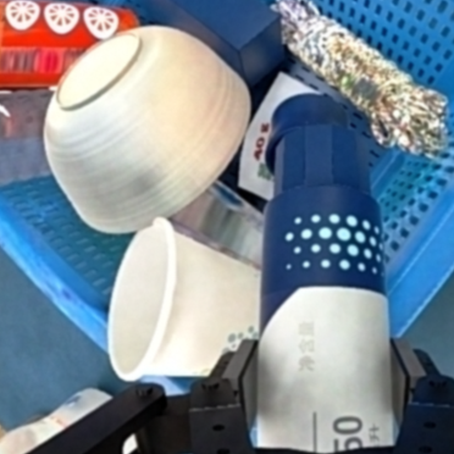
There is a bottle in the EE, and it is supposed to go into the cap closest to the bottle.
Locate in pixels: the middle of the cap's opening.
(307, 160)

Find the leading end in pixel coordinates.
(322, 152)

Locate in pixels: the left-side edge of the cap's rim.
(268, 158)

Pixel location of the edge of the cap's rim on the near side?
(309, 130)

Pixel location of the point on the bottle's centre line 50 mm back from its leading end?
(323, 256)

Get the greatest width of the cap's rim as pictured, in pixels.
78 px

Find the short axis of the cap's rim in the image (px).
56 px

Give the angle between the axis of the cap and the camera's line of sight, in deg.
44°

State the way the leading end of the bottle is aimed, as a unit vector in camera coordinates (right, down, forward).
[-0.01, -0.93, 0.37]

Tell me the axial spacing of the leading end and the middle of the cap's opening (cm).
2.50 cm

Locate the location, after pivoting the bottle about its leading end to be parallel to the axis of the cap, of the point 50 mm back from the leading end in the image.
(319, 243)

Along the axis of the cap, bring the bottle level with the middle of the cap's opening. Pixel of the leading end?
(323, 118)

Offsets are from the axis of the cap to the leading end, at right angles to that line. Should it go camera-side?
No.

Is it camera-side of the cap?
Yes.

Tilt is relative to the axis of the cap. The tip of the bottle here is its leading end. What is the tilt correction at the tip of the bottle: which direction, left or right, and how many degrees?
Right, 2°

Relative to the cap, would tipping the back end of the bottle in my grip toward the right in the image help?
No

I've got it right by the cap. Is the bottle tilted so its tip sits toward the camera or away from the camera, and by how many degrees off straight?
Tip toward the camera, 13°

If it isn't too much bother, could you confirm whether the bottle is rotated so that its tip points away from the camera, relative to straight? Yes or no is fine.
No

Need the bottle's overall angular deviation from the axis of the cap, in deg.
13°

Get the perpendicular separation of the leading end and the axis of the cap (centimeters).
3.08 cm
